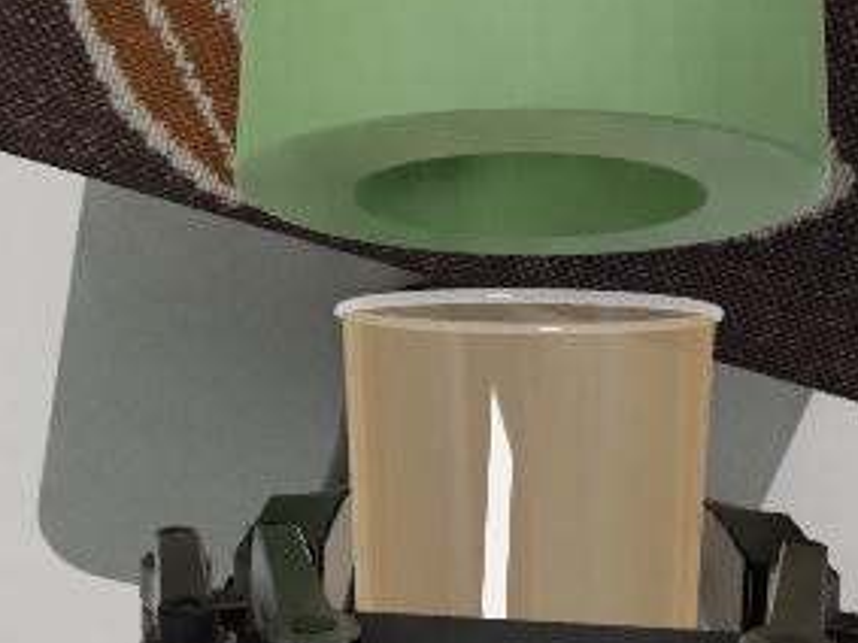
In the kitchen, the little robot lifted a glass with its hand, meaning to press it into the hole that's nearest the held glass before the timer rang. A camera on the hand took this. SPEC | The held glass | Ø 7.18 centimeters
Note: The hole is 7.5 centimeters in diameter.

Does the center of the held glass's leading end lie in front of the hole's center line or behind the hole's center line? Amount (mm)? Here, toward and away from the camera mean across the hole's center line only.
Unclear from this view: probably between 27 mm in front and 15 mm in front. I'd look again from closer, or from another side.
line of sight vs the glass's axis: 85°
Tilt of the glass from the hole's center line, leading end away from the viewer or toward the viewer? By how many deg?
3° toward
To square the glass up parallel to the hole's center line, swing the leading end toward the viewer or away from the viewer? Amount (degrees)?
3° away
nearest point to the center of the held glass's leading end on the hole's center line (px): [526, 325]
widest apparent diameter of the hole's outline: 357 px
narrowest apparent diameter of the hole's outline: 85 px
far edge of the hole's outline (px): [527, 237]
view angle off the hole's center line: 76°
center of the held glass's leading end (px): [527, 308]
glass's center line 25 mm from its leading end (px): [525, 443]
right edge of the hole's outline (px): [707, 202]
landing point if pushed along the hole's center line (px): [528, 171]
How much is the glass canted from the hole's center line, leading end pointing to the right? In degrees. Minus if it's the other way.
0
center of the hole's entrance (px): [527, 201]
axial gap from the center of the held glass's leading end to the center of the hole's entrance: 26 mm
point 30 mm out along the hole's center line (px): [526, 342]
